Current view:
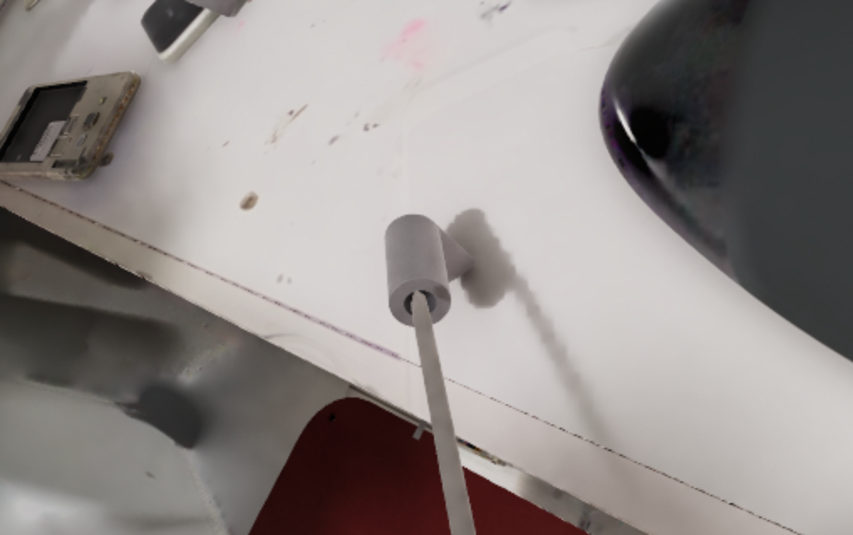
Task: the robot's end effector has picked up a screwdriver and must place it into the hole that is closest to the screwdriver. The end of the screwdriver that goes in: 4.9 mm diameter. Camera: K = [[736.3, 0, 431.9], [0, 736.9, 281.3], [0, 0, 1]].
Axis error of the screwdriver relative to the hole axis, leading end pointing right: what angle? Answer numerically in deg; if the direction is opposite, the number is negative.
-2.7
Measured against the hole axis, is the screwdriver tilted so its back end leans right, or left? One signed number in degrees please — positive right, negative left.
2.7
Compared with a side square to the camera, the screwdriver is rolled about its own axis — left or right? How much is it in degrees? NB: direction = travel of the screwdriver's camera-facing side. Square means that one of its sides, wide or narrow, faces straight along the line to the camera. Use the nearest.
Can't tell exactly from this view: probably between 9.0° right and 39.0° right. A closer look or another angle would help.
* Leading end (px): (416, 290)
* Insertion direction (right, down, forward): [-0.09, -0.59, 0.80]
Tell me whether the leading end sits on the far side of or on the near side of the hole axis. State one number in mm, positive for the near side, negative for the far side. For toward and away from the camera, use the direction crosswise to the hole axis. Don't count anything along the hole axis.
9
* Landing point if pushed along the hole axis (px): (415, 278)
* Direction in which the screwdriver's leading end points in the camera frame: [-0.14, -0.63, 0.76]
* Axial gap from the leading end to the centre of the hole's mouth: 6 mm
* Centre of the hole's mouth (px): (420, 303)
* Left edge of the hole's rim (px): (403, 305)
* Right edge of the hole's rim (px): (436, 301)
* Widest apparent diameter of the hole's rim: 33 px
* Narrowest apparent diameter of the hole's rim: 26 px
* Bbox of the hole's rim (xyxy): [403, 290, 436, 316]
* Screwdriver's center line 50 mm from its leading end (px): (443, 432)
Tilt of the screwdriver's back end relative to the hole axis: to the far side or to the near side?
Far side
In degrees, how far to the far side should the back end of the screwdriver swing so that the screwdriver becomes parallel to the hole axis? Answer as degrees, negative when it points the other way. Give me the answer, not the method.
-3.3
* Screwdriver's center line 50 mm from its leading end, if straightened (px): (432, 425)
